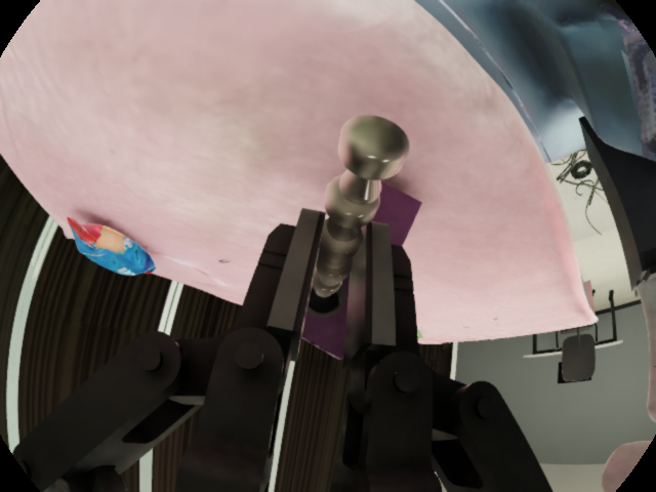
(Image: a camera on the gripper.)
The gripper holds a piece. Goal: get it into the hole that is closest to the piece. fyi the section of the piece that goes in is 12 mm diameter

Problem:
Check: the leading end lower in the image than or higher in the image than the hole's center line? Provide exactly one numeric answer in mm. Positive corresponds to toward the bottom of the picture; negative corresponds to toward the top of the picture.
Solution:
-0.2
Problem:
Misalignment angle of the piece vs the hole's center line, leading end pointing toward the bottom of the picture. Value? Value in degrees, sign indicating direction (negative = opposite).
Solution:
+3
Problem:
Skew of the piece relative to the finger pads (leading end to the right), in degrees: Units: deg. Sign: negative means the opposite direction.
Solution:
0
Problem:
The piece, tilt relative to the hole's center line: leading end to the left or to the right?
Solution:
Left
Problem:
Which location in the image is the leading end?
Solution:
[323, 288]
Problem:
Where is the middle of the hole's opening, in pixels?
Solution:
[323, 294]
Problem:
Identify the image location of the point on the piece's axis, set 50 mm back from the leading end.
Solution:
[341, 231]
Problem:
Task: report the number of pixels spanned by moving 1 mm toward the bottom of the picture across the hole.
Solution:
2.1
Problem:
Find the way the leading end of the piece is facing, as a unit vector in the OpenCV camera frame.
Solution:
[-0.11, 0.44, 0.89]
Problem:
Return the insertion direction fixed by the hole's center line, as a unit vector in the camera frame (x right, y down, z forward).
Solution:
[-0.05, 0.40, 0.91]
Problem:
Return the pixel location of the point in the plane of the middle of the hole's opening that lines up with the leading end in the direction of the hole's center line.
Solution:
[323, 294]
